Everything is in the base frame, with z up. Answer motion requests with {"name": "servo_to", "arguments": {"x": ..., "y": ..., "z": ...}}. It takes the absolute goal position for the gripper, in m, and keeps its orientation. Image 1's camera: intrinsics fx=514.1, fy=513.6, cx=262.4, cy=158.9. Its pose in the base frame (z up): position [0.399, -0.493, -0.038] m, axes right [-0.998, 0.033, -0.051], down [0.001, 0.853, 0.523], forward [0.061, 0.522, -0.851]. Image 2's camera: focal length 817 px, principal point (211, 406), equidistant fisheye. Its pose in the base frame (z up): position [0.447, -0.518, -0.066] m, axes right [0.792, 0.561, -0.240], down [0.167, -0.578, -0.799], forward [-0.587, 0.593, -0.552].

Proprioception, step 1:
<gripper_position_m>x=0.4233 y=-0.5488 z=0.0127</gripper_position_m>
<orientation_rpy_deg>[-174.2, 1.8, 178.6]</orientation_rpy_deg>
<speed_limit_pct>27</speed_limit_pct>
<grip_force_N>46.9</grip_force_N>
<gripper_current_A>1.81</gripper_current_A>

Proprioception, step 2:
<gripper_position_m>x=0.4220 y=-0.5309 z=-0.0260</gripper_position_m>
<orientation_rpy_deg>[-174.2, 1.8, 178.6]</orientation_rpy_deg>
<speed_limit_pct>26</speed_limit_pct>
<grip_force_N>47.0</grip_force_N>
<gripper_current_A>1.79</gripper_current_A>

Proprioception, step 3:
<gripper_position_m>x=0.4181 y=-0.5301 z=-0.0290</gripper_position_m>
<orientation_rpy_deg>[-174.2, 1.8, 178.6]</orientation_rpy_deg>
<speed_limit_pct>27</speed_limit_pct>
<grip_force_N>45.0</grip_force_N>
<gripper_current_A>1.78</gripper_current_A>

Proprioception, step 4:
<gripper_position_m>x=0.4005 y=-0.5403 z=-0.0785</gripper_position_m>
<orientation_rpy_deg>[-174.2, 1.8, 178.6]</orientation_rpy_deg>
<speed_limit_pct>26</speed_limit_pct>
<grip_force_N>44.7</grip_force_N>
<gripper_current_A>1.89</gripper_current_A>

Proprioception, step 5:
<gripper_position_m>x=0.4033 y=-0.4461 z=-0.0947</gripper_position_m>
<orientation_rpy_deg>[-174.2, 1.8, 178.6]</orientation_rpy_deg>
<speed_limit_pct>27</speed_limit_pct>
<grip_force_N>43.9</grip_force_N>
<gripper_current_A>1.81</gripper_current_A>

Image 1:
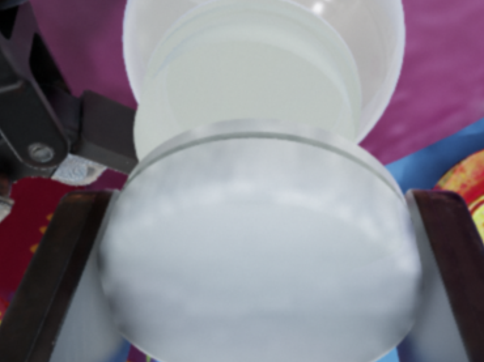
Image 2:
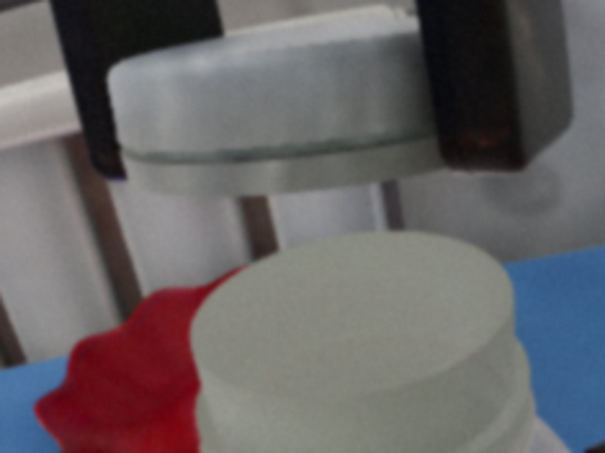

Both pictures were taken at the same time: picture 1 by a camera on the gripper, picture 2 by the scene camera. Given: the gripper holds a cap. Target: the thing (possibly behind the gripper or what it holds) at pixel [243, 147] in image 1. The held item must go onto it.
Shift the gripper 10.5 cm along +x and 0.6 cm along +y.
{"name": "servo_to", "arguments": {"x": 0.5083, "y": -0.4401, "z": -0.0947}}
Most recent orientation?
[-174.2, 1.8, 178.6]
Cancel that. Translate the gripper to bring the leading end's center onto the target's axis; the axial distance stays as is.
{"name": "servo_to", "arguments": {"x": 0.4069, "y": -0.4508, "z": -0.0947}}
